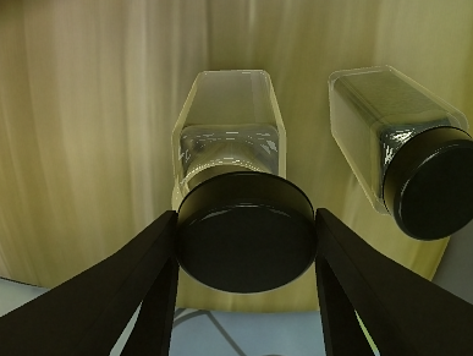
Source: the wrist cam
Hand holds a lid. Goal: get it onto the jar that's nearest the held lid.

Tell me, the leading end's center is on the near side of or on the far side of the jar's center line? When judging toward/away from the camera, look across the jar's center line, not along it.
Far side
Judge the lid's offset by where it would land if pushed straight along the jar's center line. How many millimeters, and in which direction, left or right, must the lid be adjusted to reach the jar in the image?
5.7 mm, left
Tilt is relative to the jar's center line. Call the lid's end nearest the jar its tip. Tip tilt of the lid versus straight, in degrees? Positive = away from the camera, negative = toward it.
-8°
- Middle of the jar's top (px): (228, 207)
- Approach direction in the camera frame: [0.02, -0.37, 0.93]
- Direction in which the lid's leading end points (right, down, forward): [0.01, -0.50, 0.87]
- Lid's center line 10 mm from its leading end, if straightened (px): (246, 244)
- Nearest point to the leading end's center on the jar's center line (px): (227, 218)
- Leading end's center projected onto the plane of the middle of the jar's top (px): (245, 213)
